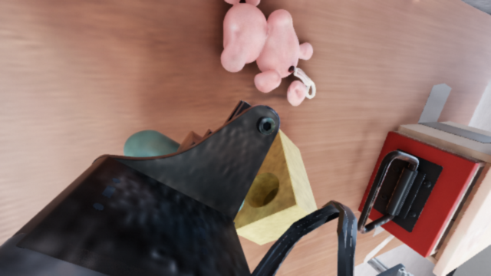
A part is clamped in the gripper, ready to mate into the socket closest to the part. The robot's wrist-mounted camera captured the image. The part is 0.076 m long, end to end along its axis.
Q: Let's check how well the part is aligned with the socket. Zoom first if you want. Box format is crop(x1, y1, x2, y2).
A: crop(100, 36, 340, 276)
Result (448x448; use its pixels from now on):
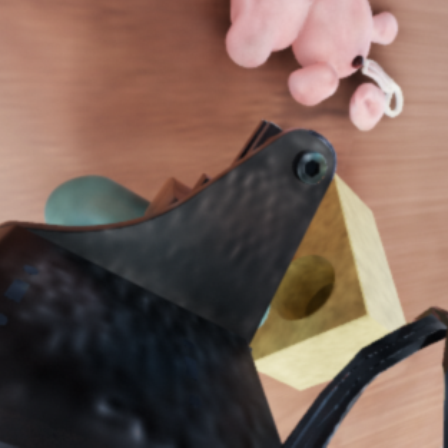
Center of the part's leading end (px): x=263, y=317
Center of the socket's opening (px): x=300, y=286
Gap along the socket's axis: 9 mm
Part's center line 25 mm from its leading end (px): x=201, y=280
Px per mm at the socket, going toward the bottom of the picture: 2.9
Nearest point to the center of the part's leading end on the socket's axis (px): x=286, y=276
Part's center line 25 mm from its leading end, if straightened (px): x=211, y=287
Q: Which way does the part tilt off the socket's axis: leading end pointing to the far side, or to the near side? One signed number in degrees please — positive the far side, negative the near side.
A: -21
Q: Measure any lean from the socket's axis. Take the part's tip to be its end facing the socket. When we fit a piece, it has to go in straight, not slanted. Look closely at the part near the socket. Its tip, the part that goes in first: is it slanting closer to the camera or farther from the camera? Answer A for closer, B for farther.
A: A
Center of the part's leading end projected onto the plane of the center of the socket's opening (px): x=279, y=327
